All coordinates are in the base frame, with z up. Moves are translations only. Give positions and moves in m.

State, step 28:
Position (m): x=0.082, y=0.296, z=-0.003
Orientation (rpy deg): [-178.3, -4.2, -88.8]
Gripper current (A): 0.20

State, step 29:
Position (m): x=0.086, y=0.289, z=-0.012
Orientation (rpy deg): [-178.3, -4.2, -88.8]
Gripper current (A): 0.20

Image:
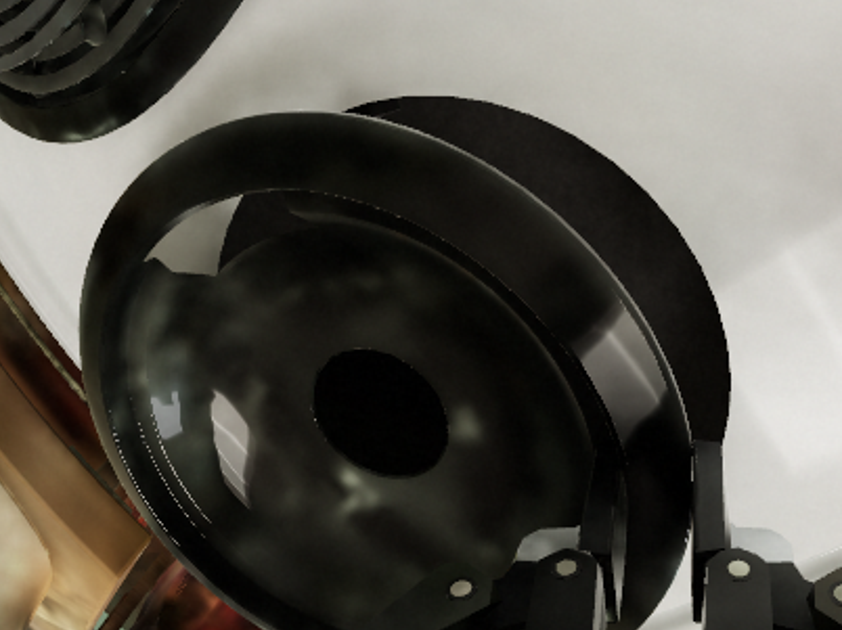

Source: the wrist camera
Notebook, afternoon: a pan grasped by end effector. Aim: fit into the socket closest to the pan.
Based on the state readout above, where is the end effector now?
x=0.086, y=0.289, z=-0.012

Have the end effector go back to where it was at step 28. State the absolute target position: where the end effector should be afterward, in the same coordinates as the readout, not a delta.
x=0.082, y=0.296, z=-0.003

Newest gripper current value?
0.20 A

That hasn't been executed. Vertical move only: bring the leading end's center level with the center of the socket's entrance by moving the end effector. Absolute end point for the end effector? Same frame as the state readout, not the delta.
x=0.086, y=0.289, z=-0.023
